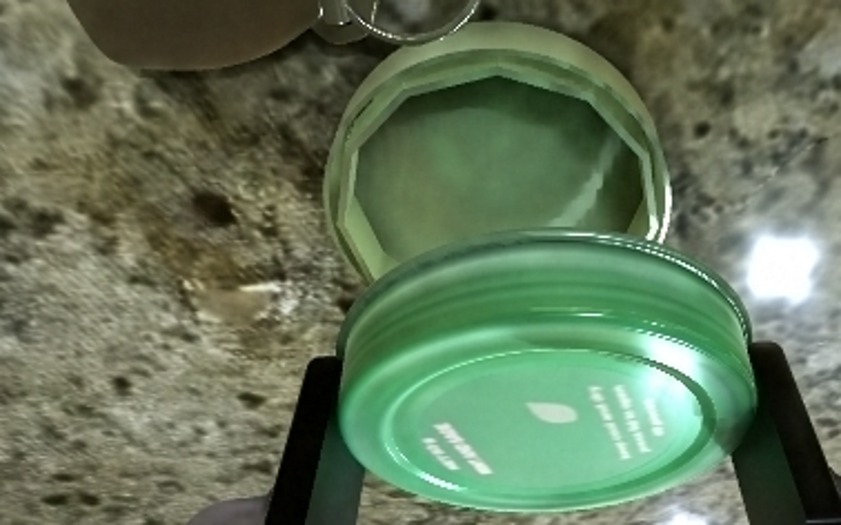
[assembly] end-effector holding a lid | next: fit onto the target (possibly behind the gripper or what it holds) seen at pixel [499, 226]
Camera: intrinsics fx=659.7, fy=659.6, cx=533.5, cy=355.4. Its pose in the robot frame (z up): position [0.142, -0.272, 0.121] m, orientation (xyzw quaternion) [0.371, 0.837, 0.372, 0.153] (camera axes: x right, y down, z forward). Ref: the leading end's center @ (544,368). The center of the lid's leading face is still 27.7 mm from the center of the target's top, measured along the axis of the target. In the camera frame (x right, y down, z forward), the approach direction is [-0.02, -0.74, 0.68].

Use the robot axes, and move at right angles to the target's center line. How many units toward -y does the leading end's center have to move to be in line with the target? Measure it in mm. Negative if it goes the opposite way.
13
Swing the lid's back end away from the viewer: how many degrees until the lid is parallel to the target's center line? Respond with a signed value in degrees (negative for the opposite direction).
-9
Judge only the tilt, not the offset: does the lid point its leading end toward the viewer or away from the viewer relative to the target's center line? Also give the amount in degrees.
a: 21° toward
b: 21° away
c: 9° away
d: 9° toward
d
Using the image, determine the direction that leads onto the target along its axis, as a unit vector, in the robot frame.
[0.00, 0.00, -1.00]
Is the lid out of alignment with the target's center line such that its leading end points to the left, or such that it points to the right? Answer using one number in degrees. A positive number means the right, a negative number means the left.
-1
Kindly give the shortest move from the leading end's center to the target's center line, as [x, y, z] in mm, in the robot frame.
[-2.7, -13.5, 0.0]
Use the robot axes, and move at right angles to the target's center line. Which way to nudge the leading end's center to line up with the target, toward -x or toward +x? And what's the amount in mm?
-x, 3 mm
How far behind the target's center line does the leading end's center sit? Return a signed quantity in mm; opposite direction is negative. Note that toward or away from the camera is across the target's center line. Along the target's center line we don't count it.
11
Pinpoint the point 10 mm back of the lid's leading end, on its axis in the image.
(546,417)
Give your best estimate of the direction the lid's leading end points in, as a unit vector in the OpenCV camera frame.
[-0.03, -0.83, 0.56]
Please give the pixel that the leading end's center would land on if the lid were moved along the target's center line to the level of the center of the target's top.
(540,269)
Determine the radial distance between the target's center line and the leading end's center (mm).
14 mm
